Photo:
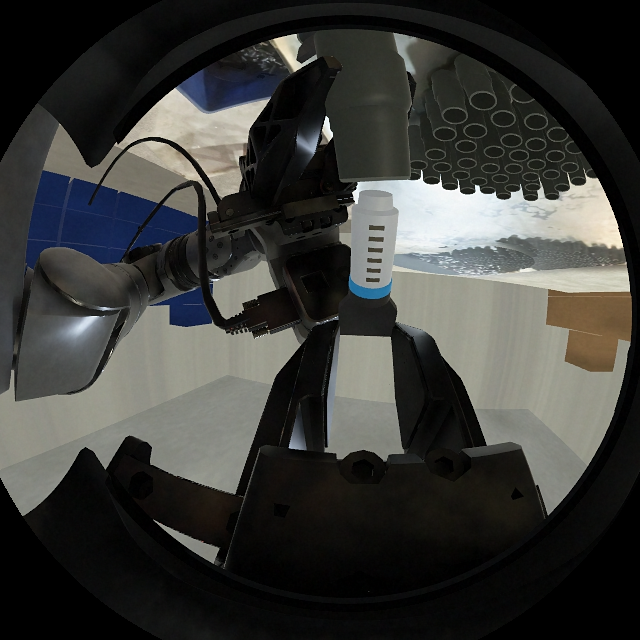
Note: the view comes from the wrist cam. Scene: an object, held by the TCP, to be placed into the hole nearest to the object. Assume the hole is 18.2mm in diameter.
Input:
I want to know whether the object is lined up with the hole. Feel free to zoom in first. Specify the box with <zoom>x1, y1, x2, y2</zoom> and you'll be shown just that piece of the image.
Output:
<zoom>250, 160, 460, 370</zoom>
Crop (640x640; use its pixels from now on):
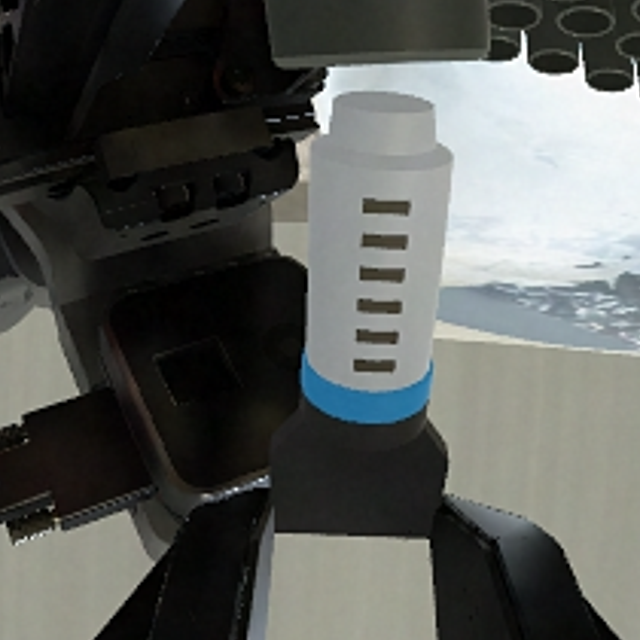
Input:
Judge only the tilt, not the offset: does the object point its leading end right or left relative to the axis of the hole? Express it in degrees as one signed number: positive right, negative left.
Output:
7
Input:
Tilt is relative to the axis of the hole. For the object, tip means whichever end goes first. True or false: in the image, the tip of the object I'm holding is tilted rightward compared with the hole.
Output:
True
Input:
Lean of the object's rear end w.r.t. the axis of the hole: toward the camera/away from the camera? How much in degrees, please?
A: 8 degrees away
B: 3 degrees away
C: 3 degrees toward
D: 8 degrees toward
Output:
A
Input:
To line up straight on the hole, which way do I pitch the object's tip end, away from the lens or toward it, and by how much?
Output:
Away from the lens, 8°
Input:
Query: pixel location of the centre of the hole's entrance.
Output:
(382, 59)
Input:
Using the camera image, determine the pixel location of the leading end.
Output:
(384, 101)
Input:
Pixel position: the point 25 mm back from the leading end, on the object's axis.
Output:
(371, 318)
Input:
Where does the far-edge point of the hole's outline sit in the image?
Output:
(381, 56)
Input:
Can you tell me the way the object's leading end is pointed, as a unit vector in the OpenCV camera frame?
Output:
[-0.05, -0.74, -0.67]
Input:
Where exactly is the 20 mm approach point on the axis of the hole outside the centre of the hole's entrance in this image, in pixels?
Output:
(396, 251)
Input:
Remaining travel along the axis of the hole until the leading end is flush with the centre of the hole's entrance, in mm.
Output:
4.2 mm
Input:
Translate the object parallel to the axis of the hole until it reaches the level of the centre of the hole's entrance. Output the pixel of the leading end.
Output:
(380, 59)
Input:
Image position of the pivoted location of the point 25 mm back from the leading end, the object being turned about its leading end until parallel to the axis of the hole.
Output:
(397, 332)
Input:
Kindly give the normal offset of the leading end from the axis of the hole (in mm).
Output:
0.2
